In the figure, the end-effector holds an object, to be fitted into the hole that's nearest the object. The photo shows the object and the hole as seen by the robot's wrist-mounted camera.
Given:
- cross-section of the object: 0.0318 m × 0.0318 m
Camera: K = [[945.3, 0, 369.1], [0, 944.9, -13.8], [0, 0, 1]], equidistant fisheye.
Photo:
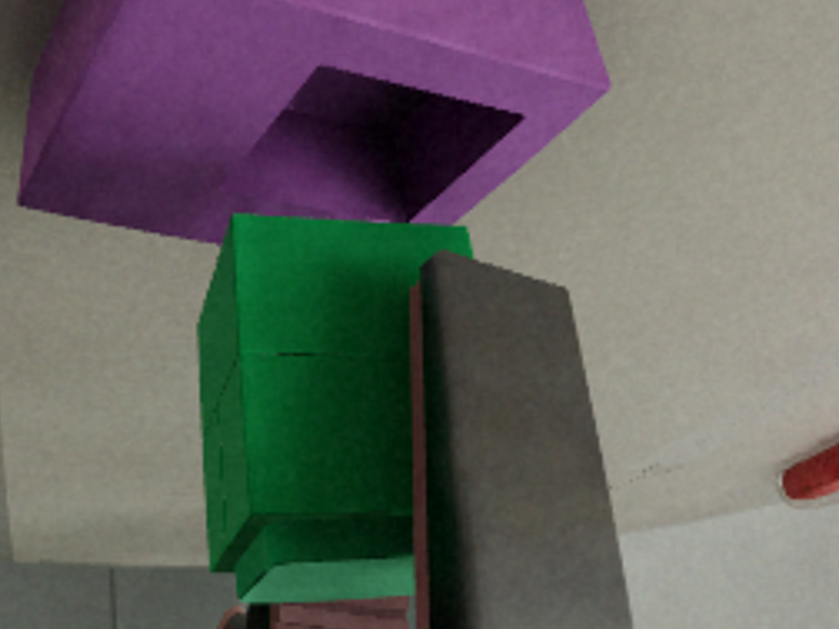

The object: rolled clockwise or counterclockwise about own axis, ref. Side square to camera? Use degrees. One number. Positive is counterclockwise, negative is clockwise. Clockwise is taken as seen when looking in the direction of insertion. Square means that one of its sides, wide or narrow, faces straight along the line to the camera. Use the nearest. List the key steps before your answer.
Across its leading end, its midline runs from x=212, y=274 to x=430, y=283
Square to the camera, that would run from x=212, y=290 to x=436, y=266
So it's rolled about 17° clockwise
Answer: -17

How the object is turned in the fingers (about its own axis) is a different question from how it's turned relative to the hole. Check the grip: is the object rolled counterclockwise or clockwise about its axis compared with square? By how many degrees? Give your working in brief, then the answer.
Across its leading end, its midline runs from x=212, y=274 to x=430, y=283
Square in the fingers, that would run from x=219, y=261 to x=419, y=295
So it's rolled about 14° counterclockwise
Answer: 14 degrees counterclockwise

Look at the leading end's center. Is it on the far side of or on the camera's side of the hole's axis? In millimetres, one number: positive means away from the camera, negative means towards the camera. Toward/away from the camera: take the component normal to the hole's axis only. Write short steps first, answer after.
Leading end at x=324, y=280, hole at x=368, y=155
Gap along the axis ≈ 16.8 mm
Pushed straight in, it lands at x=314, y=179
Its miss has a component of 17.9 px away from the camera
Scale that way ≈ 3.49 px/mm
Offset = 17.9 / 3.49 = 5.1 mm
Answer: +5.1

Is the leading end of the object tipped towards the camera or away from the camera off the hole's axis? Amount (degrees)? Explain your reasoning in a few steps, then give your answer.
If it were straight, the object would be seen about 65° from end-on
It's seen about 61° from end-on
Its back end leans 65 - 61 = 4° towards the camera, so its leading end points away from the camera
Answer: 4 degrees away

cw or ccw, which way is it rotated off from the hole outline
ccw

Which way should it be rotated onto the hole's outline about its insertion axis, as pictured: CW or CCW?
CW

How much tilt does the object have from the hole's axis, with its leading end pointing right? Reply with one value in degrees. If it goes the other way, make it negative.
-1

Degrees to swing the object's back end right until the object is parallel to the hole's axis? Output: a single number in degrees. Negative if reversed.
-1

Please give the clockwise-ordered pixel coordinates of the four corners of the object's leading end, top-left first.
x=231, y=212, x=469, y=224, x=397, y=331, x=196, y=325

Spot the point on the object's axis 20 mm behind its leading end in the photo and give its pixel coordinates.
x=340, y=410

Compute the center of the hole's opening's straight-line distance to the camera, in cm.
13.8 cm

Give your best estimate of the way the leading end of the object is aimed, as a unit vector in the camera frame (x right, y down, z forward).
[-0.13, -0.68, 0.72]

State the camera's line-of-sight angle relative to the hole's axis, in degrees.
58
